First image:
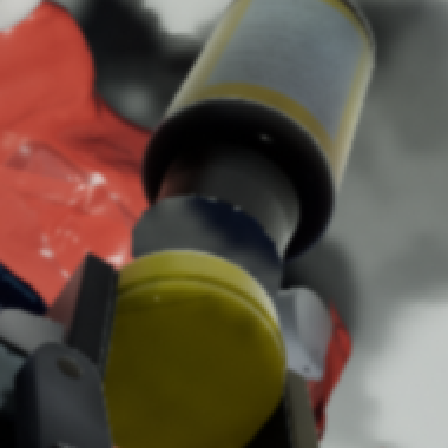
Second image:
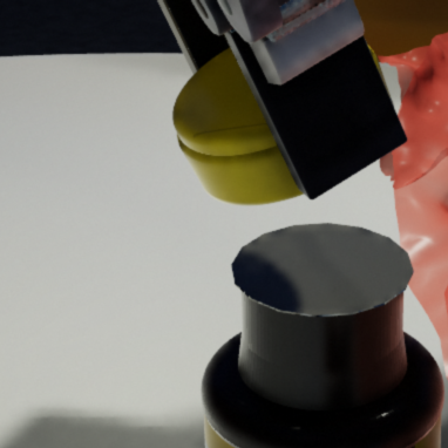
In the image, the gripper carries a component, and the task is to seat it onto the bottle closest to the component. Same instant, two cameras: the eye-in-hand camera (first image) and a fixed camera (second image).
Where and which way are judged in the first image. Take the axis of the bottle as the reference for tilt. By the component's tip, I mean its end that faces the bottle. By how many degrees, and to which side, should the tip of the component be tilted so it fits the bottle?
11° to the right
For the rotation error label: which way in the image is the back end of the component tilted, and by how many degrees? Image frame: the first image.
Right, 11°
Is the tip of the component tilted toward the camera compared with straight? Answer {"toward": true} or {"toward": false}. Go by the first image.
{"toward": false}
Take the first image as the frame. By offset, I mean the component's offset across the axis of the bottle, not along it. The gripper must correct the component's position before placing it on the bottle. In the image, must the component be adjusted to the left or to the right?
To the left
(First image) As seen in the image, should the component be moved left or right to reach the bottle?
Left
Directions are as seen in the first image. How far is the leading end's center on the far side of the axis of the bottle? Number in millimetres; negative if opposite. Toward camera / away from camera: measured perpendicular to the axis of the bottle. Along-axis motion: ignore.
-4.9
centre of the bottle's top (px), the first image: (205, 260)
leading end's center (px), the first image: (180, 339)
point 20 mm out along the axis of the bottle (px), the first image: (179, 321)
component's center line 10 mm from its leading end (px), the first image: (179, 367)
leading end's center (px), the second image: (296, 141)
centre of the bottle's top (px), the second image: (322, 267)
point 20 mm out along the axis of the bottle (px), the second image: (322, 178)
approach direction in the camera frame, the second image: [0.00, 0.85, 0.53]
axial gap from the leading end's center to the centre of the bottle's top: 28.8 mm
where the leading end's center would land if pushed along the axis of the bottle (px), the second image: (297, 272)
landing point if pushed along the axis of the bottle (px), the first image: (218, 248)
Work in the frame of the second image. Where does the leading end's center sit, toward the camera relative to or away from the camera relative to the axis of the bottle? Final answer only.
toward
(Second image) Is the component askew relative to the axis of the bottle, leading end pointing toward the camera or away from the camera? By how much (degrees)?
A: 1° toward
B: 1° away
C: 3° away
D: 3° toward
C
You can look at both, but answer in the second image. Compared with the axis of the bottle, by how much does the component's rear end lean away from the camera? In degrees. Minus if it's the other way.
-3
